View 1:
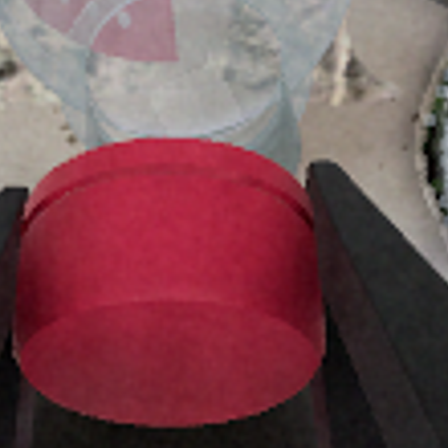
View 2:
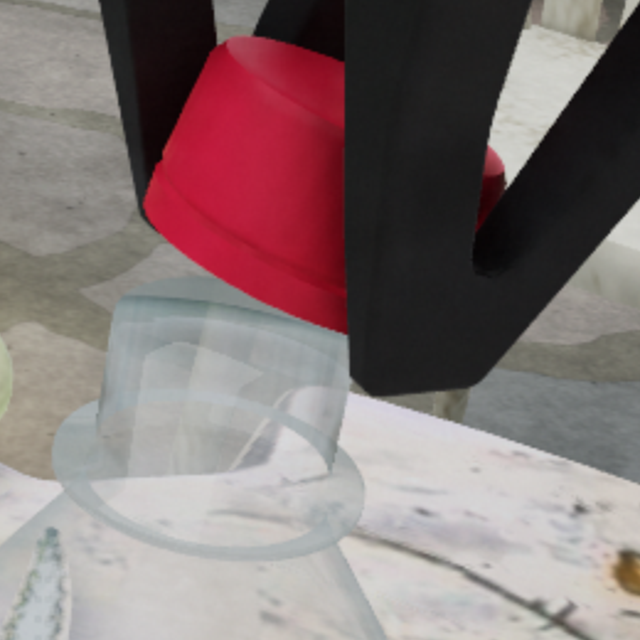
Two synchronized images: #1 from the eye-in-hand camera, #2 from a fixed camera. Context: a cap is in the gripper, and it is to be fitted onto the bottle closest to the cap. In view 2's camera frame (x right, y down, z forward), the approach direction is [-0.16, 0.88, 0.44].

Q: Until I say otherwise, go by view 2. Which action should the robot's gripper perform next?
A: Tilt the cap's back end 14° left and 7° to the near side, pivoting on its leading end. Shift the cap 4 mm left. Then slide it straight on.
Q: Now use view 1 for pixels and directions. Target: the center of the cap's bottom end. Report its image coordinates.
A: (169, 226)
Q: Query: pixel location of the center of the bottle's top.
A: (194, 157)
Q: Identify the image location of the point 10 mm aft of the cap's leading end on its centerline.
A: (168, 305)
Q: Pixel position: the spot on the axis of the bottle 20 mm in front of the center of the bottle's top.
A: (207, 277)
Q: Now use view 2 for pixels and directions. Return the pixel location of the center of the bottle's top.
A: (235, 331)
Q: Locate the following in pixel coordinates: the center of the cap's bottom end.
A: (290, 263)
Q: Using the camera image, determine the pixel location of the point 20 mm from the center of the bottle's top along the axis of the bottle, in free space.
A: (270, 149)
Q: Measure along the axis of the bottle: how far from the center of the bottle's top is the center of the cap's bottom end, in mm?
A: 9 mm
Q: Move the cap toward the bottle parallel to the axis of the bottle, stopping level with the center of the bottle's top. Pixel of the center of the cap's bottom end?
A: (274, 343)
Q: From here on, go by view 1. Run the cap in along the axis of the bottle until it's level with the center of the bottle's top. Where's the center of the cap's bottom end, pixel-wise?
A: (165, 176)
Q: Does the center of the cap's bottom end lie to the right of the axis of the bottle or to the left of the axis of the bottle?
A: left
